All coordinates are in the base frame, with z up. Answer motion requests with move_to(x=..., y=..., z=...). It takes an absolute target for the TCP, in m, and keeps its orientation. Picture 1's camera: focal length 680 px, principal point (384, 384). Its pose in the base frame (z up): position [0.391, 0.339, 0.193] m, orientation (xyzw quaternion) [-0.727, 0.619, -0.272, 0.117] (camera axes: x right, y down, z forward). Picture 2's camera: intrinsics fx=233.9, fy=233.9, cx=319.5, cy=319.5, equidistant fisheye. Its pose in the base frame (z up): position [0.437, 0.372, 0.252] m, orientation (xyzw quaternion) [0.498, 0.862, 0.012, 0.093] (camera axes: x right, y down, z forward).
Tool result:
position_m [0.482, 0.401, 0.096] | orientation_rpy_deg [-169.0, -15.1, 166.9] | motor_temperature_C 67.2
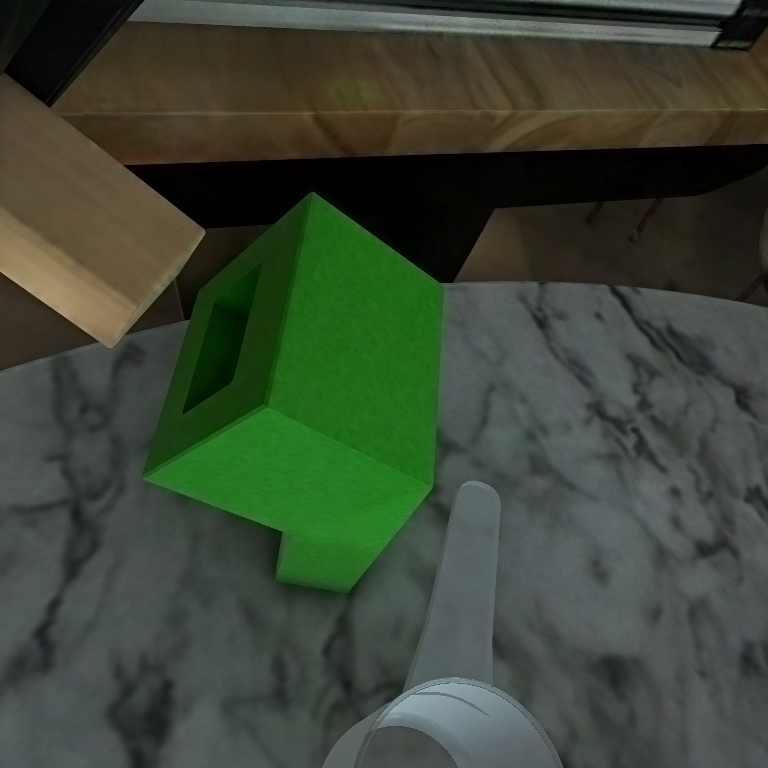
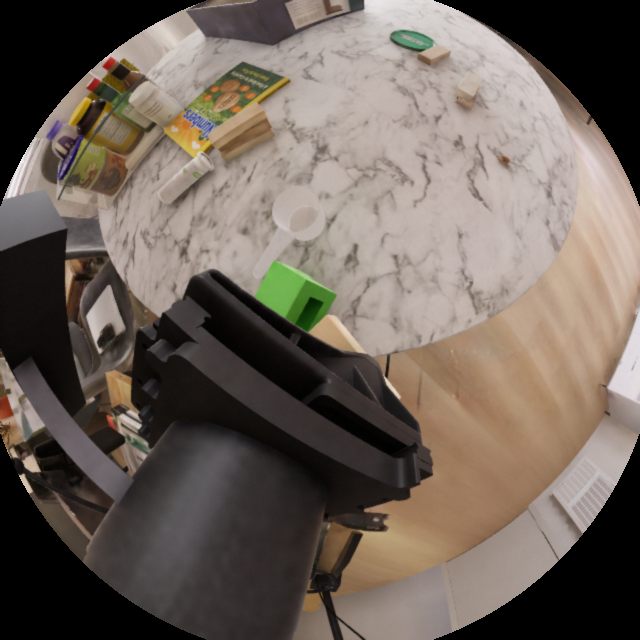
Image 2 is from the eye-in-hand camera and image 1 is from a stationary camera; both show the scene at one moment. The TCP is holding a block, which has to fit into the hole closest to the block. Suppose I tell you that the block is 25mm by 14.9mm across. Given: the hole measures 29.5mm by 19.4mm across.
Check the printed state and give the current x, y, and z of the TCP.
[0.482, 0.401, 0.096]

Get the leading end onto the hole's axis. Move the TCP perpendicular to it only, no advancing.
move_to(x=0.482, y=0.403, z=0.092)
